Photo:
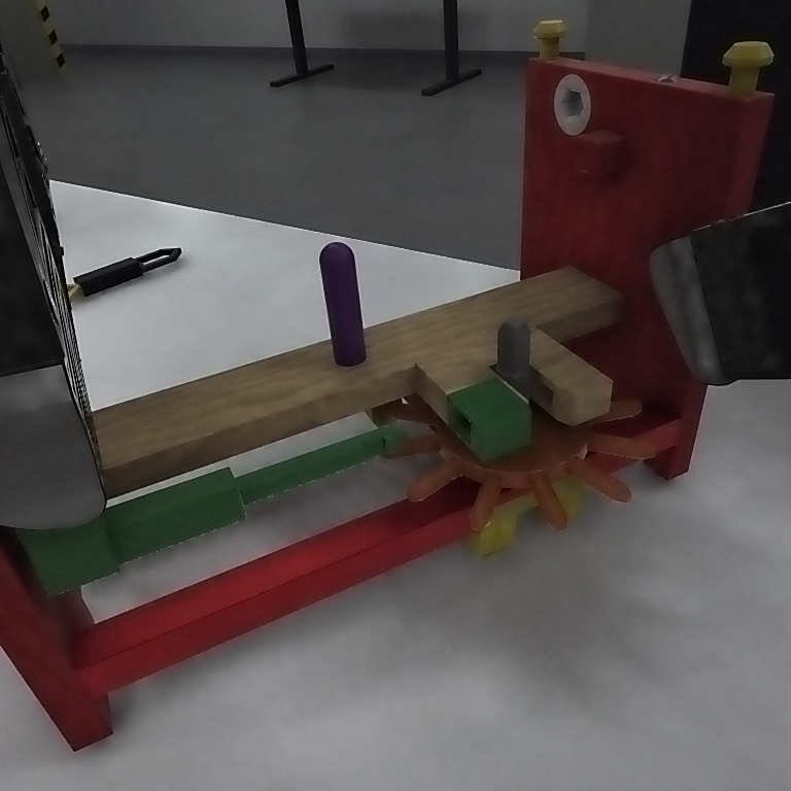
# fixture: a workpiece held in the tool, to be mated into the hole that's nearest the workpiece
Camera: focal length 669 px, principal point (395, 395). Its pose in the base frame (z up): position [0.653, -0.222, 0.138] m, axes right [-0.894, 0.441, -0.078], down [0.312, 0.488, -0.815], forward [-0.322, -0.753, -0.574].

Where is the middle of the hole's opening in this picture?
(462, 425)
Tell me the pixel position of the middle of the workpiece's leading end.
(405, 433)
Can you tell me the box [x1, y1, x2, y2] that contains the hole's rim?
[454, 408, 469, 442]
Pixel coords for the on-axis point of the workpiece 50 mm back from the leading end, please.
(166, 517)
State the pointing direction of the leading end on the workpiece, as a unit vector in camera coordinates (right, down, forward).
[0.90, -0.30, 0.30]
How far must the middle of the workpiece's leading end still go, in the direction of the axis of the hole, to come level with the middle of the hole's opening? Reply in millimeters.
13 mm
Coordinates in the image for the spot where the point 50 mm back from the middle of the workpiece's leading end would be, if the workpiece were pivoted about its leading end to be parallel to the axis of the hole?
(169, 524)
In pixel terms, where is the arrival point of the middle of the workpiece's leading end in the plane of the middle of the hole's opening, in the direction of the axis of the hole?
(459, 412)
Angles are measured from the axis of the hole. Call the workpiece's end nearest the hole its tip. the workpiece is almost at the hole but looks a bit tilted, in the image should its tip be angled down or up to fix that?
its tip should be angled up.
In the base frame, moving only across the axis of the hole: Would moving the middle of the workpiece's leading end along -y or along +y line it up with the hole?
+y
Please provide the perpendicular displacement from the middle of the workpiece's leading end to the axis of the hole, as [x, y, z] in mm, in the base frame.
[0.0, 0.8, -3.0]
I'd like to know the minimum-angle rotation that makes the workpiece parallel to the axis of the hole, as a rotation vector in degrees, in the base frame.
[0, 1, 1]
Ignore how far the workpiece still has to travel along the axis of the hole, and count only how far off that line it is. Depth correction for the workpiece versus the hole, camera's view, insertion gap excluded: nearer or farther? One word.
farther
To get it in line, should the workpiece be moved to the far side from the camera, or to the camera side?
To the far side from the camera, 1 mm.
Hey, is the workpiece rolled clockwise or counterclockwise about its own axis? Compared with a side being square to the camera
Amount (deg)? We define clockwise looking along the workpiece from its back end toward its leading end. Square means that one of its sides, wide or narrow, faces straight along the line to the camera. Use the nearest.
Clockwise, 32°
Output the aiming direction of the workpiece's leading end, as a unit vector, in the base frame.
[-1.00, 0.02, 0.00]
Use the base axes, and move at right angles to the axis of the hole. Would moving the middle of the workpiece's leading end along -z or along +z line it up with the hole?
-z
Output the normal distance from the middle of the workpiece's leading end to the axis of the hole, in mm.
3 mm
